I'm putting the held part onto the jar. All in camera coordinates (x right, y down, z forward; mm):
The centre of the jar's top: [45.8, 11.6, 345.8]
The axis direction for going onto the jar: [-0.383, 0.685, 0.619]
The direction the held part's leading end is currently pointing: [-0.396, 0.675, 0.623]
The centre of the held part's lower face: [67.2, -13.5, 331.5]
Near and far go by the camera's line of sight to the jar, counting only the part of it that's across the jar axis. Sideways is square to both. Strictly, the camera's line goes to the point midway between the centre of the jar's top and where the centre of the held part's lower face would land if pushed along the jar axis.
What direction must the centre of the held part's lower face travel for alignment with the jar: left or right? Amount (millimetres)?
Left, 4.8 mm
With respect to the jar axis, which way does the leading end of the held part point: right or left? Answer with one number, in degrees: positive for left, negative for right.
+1
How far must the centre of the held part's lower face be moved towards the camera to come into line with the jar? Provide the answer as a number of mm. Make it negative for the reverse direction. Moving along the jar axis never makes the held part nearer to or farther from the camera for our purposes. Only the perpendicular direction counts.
+9.8
